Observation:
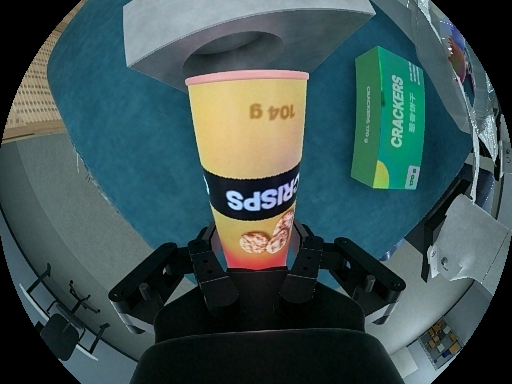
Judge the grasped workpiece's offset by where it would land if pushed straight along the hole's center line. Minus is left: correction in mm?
-4.6 mm
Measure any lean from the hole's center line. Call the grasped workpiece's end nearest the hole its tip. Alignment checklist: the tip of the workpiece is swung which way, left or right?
right
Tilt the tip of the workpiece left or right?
Left
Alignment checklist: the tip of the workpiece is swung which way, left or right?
right
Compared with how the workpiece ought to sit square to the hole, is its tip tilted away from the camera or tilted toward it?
Toward it
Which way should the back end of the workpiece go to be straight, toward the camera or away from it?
Toward the camera, by 18°.
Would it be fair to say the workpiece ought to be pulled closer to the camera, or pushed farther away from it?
pushed
